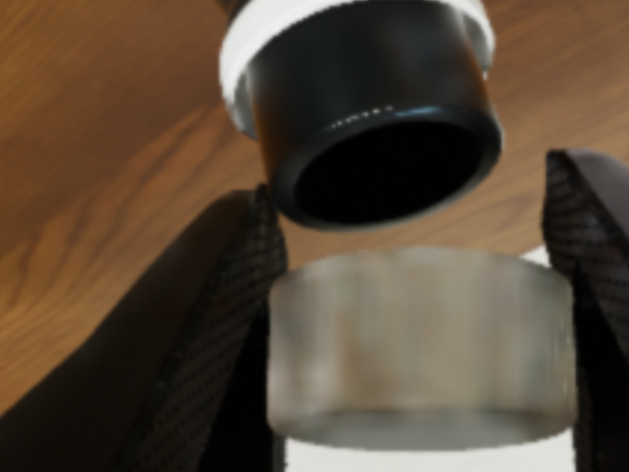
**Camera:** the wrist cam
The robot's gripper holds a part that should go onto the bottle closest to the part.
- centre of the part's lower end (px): (421, 299)
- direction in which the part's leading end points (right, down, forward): [-0.01, -0.94, 0.34]
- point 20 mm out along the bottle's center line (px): (440, 359)
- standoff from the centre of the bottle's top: 12 mm
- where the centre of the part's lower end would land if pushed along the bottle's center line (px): (392, 198)
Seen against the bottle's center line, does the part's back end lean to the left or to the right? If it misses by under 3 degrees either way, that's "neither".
left
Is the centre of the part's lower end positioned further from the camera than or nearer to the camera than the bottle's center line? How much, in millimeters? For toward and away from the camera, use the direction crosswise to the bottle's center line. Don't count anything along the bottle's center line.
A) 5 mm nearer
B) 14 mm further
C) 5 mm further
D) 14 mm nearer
C
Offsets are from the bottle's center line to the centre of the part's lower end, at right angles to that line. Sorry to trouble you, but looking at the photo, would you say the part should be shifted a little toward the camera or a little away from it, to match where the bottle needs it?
toward
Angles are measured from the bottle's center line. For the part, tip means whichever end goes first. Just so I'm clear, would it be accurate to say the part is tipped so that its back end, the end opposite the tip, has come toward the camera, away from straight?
No
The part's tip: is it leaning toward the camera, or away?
toward
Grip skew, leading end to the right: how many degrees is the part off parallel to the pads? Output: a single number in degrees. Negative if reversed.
1
